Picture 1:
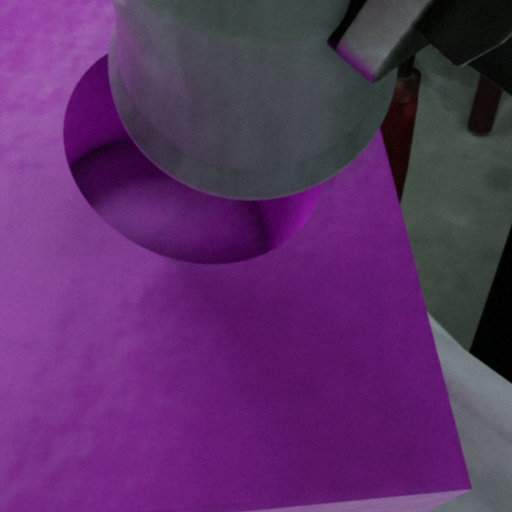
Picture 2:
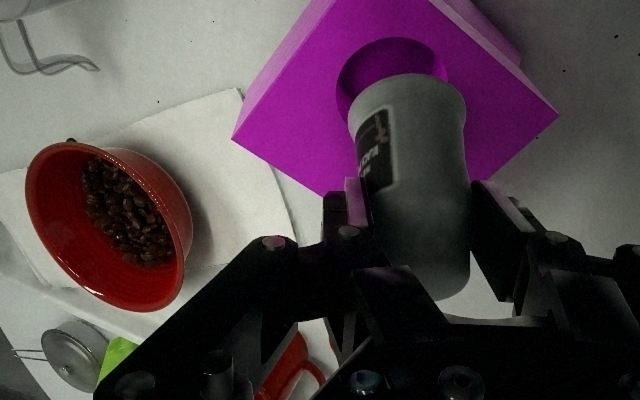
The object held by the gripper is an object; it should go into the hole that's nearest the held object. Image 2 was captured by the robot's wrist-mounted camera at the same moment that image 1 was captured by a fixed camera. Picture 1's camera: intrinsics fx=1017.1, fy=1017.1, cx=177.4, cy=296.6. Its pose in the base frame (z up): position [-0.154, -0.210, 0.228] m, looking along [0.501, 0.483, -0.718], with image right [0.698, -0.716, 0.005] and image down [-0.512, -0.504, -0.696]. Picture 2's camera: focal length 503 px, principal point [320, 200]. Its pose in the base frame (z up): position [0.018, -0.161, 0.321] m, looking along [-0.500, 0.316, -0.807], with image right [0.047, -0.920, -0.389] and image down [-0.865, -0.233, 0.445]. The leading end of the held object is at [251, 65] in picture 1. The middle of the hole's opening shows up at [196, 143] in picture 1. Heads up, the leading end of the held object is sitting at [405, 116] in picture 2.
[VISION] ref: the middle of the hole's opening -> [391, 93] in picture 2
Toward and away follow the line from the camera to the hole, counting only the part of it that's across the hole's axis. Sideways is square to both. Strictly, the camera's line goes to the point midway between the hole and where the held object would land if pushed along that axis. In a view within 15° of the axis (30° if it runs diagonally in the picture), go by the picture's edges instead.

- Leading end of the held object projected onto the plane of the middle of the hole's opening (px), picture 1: [212, 151]

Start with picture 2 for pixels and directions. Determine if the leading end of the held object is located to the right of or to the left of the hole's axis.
Right

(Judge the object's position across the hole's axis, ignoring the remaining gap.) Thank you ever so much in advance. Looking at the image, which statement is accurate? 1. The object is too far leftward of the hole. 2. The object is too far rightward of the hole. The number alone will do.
2
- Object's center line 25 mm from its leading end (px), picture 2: [410, 168]
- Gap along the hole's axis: 24.9 mm
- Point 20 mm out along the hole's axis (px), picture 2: [396, 113]
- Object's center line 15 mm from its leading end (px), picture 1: [253, 22]
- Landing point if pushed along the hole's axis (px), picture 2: [398, 90]

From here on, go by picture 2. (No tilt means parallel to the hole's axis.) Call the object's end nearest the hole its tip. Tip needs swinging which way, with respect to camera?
Away from the camera.

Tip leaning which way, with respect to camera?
Toward the camera.

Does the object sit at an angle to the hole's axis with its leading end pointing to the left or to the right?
Right

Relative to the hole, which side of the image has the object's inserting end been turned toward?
Right

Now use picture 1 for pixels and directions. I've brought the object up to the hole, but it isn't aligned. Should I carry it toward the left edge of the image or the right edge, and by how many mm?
The left edge, 3.0 mm
